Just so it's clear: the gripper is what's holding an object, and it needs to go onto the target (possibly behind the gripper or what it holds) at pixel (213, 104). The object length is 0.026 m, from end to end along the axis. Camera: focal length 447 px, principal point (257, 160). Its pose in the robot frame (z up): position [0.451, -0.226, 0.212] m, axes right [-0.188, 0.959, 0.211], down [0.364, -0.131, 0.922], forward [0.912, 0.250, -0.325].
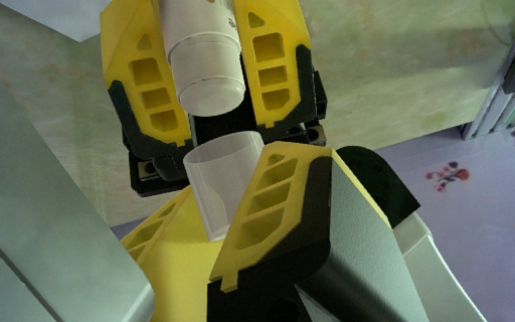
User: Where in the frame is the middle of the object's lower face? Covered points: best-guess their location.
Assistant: (221, 147)

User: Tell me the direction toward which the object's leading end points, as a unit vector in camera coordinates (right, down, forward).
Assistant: [-0.34, -0.92, 0.20]

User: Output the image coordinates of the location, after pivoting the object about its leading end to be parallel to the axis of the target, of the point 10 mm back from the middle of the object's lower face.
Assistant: (227, 177)

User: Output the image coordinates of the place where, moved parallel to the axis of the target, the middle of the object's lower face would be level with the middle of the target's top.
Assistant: (213, 104)

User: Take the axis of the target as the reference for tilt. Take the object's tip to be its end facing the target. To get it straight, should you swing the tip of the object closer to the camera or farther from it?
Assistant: farther

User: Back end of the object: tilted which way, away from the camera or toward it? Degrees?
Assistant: Away from the camera, 7°

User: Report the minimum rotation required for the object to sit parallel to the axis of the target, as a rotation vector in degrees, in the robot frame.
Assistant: [9, -5, 0]

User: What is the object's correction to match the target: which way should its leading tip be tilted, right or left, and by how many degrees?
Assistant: Right, 8 degrees

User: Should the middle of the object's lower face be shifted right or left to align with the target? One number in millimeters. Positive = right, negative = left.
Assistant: 0.3

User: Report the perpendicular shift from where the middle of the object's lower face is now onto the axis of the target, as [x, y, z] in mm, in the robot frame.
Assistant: [-0.3, 0.3, 0.0]
